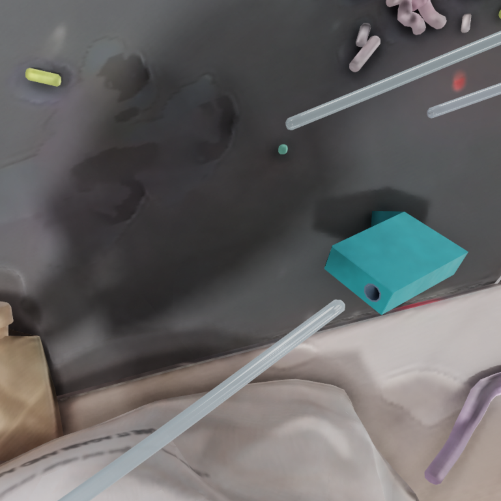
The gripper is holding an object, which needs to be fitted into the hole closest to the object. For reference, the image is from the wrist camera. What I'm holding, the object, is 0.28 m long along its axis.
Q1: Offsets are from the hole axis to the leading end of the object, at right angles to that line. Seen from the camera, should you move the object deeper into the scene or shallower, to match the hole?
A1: Shallower
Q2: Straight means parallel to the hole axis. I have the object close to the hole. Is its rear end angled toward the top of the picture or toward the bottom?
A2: Bottom
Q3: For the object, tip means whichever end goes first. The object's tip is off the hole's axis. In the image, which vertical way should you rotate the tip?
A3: Down
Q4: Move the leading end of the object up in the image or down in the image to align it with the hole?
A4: Down
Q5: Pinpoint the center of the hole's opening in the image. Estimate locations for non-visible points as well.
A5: [372, 292]
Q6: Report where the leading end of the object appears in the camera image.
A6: [341, 303]
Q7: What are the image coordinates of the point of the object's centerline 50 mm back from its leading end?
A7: [266, 359]
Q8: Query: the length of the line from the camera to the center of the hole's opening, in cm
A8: 25.2 cm
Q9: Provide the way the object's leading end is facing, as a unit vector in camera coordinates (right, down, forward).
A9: [0.80, -0.50, 0.34]
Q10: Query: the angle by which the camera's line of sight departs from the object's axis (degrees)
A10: 51°
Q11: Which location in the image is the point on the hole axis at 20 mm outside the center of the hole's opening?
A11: [341, 309]
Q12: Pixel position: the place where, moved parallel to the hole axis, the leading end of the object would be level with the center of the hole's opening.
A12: [367, 289]
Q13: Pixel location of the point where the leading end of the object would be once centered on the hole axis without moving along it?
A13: [346, 306]
